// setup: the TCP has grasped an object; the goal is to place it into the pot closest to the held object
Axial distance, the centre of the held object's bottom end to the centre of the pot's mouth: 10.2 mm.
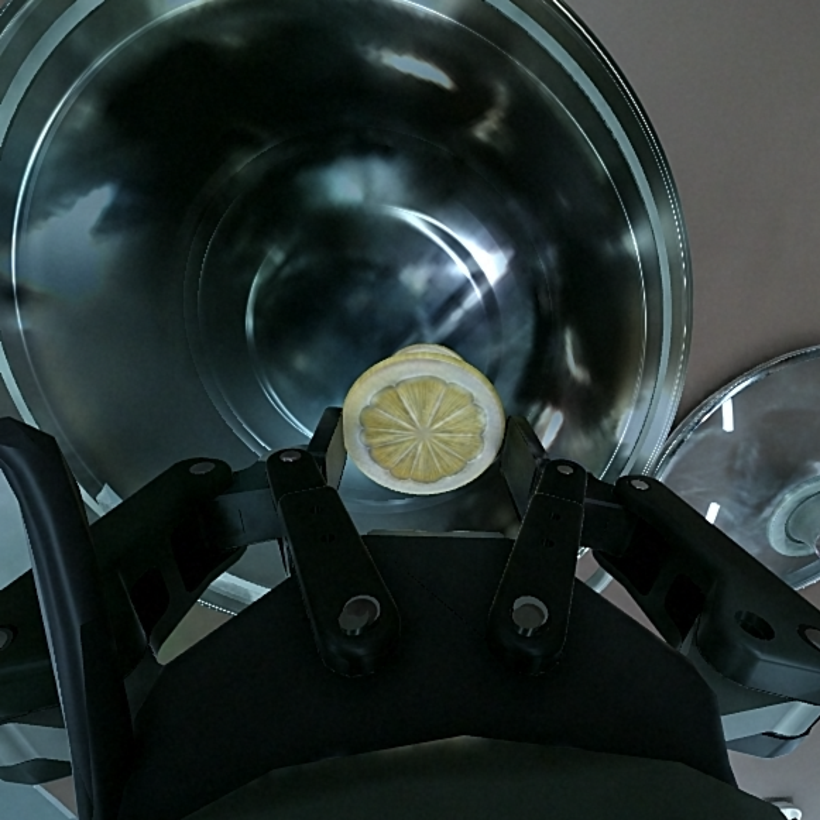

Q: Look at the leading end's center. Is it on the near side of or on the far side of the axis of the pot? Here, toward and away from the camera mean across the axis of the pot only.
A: far side

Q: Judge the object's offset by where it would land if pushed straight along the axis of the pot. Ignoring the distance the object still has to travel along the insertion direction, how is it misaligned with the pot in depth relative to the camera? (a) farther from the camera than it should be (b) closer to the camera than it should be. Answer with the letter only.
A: a

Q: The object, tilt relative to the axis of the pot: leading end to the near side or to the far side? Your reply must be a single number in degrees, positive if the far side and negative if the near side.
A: -9

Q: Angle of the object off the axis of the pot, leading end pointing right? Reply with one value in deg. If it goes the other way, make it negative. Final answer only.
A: -2

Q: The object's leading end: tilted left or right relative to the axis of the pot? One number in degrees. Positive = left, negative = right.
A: +2

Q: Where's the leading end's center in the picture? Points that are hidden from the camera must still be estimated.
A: (423, 427)

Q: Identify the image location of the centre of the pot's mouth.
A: (357, 392)

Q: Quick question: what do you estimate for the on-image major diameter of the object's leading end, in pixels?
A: 162 px

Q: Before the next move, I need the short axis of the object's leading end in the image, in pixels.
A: 137 px

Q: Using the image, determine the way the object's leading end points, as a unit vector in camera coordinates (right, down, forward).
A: [-0.06, -0.58, 0.81]

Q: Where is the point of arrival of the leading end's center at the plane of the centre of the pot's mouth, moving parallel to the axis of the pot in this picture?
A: (423, 417)
